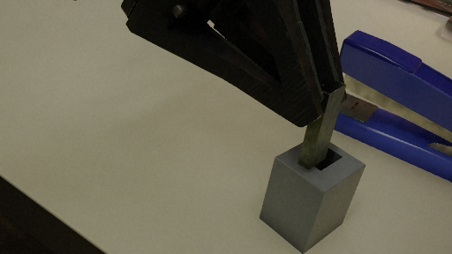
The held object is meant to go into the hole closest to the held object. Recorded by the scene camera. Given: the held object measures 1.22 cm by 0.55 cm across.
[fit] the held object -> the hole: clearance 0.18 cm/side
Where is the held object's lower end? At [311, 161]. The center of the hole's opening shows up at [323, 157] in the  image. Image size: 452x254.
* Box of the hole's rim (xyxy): [302, 145, 342, 170]
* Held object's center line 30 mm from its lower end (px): [329, 96]
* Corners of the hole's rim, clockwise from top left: [302, 158], [325, 145], [342, 157], [320, 170]
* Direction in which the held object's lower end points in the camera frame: [-0.12, 0.84, 0.54]
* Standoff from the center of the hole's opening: 1 mm
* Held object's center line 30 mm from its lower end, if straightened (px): [331, 97]
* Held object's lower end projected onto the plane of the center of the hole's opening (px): [311, 163]
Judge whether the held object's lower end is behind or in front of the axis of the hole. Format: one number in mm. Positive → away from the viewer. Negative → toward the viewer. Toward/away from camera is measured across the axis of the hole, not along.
-6
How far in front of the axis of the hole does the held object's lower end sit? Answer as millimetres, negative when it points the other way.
+6
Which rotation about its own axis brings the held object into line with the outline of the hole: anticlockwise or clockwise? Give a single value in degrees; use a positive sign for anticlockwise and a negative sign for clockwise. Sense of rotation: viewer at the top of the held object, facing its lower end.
-4
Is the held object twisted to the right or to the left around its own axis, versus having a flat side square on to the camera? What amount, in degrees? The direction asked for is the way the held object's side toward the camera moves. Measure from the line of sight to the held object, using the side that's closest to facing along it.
Left, 24 deg
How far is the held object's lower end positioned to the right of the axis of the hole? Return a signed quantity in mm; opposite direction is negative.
-4
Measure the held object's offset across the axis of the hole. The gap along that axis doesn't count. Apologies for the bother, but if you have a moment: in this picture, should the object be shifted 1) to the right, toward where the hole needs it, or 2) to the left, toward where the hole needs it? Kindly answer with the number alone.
1
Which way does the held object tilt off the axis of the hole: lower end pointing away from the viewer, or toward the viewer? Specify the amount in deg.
Toward, 1 deg
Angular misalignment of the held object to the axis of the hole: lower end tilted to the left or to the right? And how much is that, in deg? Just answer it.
Right, 2 deg
